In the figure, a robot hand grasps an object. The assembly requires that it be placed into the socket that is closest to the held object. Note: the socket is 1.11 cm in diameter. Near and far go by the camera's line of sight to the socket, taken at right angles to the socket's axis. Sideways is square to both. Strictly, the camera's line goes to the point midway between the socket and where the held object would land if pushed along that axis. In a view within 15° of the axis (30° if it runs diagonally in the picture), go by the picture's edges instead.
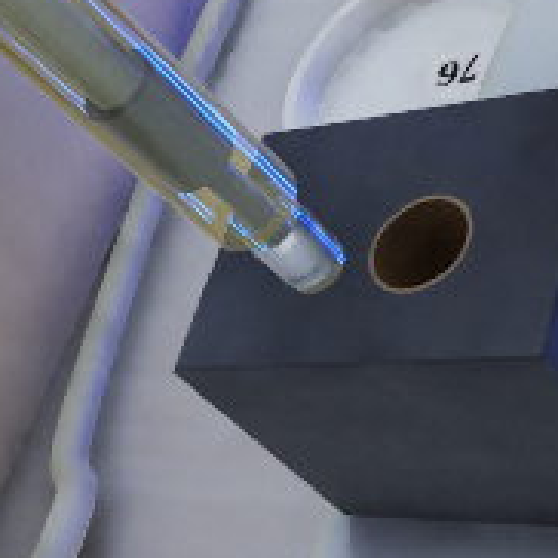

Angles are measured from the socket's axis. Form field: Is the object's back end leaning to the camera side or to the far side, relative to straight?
The back end leans 2° to the camera side.
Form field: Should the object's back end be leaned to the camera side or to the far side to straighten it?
The back end should be leaned 2° to the far side.
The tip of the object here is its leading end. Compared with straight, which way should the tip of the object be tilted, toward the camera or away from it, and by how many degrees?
Toward the camera, 2°
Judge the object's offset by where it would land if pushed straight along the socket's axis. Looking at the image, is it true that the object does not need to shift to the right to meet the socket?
No
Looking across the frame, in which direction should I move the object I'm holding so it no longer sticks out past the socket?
To the right.
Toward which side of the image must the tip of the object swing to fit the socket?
Left
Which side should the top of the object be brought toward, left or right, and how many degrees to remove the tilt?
Right, 2°
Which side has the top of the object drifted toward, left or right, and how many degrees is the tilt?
Left, 2°
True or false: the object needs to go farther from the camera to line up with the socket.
True
